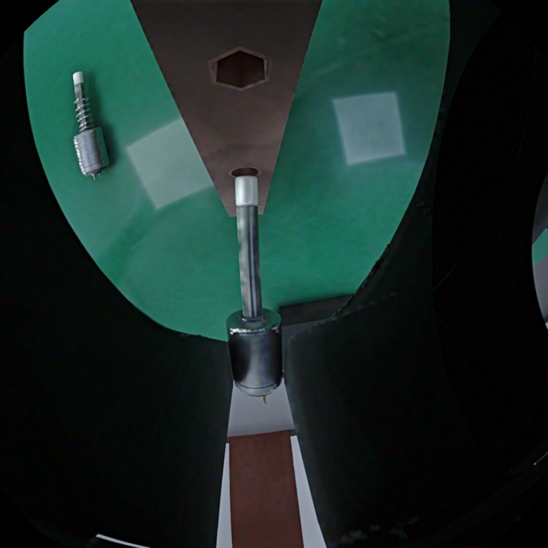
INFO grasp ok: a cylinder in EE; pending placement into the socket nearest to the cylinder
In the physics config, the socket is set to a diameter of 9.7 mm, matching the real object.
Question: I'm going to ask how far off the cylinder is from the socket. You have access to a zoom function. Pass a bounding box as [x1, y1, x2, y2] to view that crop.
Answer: [190, 140, 340, 290]
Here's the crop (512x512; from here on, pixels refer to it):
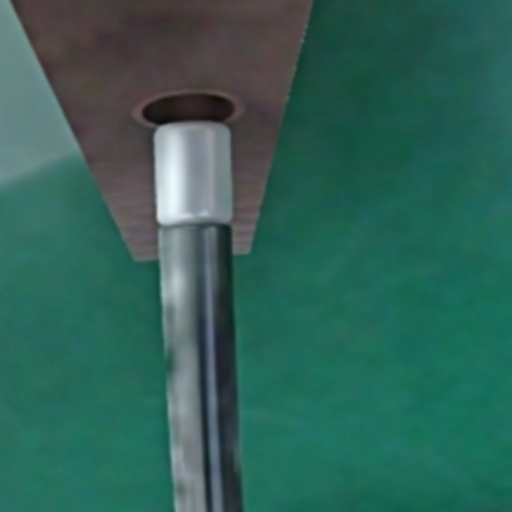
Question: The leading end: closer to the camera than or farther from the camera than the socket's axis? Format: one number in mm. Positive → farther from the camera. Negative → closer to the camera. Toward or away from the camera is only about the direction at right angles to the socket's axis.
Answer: -3.1
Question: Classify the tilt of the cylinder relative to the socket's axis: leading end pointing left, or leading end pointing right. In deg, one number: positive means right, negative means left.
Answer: +0.8
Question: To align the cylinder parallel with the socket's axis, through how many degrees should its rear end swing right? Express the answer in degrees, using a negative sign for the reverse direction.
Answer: +0.8
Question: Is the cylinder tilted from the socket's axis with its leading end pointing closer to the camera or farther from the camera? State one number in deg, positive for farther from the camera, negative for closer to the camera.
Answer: -11.3
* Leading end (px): [191, 125]
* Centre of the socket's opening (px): [188, 111]
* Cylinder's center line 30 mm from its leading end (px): [204, 422]
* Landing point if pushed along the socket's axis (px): [190, 100]
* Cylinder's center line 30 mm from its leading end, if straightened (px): [209, 429]
